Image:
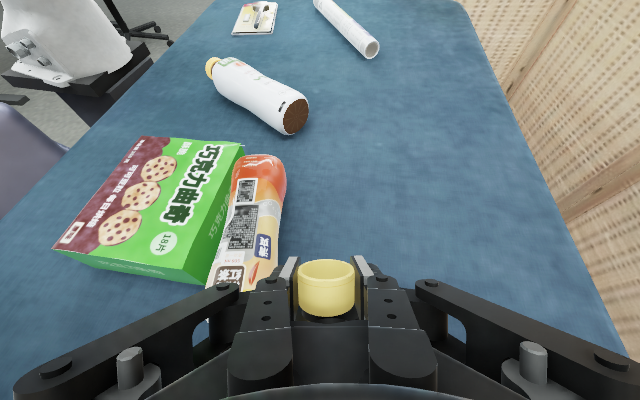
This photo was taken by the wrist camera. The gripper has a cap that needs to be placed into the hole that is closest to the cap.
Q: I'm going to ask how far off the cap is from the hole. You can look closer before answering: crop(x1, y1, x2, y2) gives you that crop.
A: crop(260, 260, 380, 380)
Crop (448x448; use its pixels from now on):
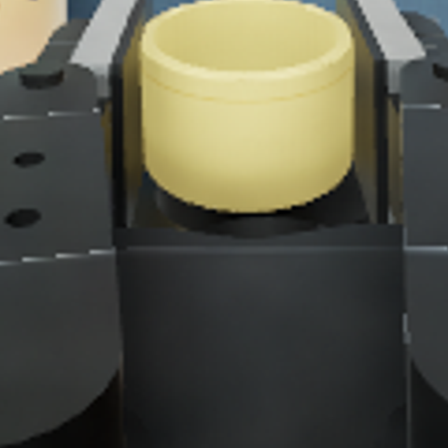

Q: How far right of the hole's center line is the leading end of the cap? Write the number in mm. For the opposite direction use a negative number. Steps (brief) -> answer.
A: Leading end at (247, 156), hole at (264, 190)
Gap along the axis ≈ 4.1 mm
Pushed straight in, it lands at (248, 185)
Its miss has a component of 16.0 px left
Scale that way ≈ 6.92 px/mm
Offset = 16.0 / 6.92 = 2.3 mm
Answer: -2.3

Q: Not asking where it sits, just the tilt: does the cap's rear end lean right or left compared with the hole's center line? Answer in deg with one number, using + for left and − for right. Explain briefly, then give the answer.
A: Leading end at (247, 156)
10 mm back along its center line: (246, 91)
If it were straight, that would be at (246, 88)
The difference has a component of 0.7 px right
At about 6.9 px/mm, that's 0.7 / 6.9 = 0.1 mm
Its rear end leans asin(0.1 / 10) = 1° that way, so its leading end points left
Answer: -1

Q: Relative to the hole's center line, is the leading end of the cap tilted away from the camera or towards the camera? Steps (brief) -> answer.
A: Leading end at (247, 156)
10 mm back along its center line: (246, 91)
If it were straight, that would be at (246, 88)
The difference has a component of 2.5 px towards the camera
At about 2.31 px/mm, that's 2.5 / 2.31 = 1.1 mm
Its rear end leans asin(1.1 / 10) = 6° that way, so its leading end points away from the camera
Answer: away

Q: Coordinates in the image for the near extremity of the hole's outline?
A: (267, 244)

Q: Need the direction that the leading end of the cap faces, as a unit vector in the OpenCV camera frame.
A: [0.02, 0.99, 0.10]
